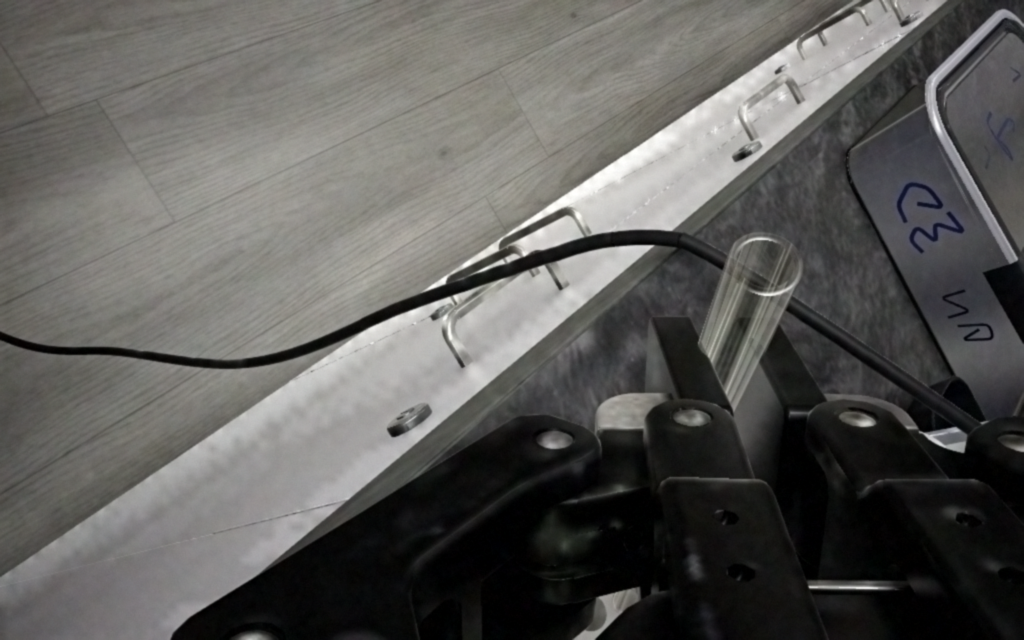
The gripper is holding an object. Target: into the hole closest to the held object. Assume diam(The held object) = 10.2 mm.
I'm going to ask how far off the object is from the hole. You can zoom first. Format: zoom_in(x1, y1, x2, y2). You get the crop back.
zoom_in(530, 480, 690, 640)
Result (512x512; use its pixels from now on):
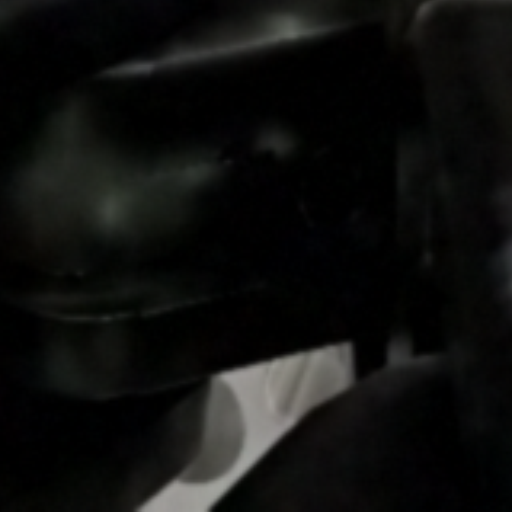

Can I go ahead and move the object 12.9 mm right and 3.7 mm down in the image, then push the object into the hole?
Not yet. That move goes the wrong way. Tilt the object's back end 18 deg right and 6 deg up in the image, pivoting on its leading end. Shift the object 12.9 mm left and 3.7 mm down in the image. Then slide it straight in.

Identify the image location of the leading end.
(313, 389)

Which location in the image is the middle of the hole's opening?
(187, 421)

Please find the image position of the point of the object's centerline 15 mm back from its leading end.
(327, 355)

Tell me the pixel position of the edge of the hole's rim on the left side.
(128, 415)

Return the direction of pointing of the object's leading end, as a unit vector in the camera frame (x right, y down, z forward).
[0.02, 0.48, 0.88]

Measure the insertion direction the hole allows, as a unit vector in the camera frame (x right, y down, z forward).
[-0.30, 0.55, 0.78]

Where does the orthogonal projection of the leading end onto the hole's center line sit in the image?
(196, 413)

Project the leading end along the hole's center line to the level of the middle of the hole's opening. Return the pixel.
(303, 397)
